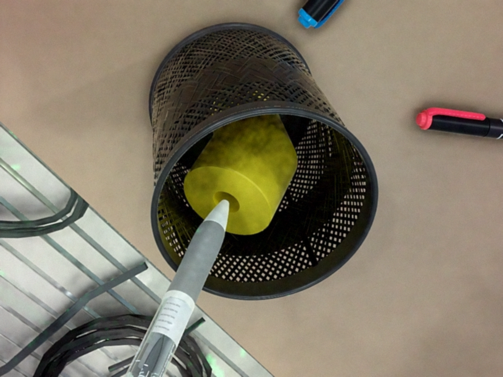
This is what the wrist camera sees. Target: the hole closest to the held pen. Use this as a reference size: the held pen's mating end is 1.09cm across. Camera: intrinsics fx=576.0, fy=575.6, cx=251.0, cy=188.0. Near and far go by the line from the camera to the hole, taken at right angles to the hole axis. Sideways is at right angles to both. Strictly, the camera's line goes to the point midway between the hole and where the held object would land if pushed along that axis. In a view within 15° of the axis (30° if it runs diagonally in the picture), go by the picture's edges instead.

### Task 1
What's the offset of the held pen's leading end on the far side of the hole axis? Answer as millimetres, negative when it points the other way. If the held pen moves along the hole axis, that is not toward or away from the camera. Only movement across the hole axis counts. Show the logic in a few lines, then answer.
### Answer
Leading end at (225, 202), hole at (226, 202)
Gap along the axis ≈ 7.4 mm
Pushed straight in, it lands at (232, 189)
Its miss has a component of 13.9 px toward the camera
Scale that way ≈ 1.49 px/mm
Offset = 13.9 / 1.49 = 9.3 mm
So: -9.3
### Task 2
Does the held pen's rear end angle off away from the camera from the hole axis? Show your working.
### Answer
Leading end at (225, 202)
50 mm back along its center line: (180, 299)
If it were straight, that would be at (165, 303)
The difference has a component of 9.2 px toward the camera
At about 1.34 px/mm, that's 9.2 / 1.34 = 6.9 mm
Its rear end leans asin(6.9 / 50) = 8° that way, so its leading end points away from the camera
So: no
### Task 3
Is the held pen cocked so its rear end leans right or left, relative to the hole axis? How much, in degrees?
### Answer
4 deg right
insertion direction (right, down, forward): [0.38, -0.67, 0.63]
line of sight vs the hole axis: 53 deg
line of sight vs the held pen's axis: 45 deg
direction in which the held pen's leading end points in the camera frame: [0.27, -0.63, 0.73]
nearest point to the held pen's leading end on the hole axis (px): (218, 214)
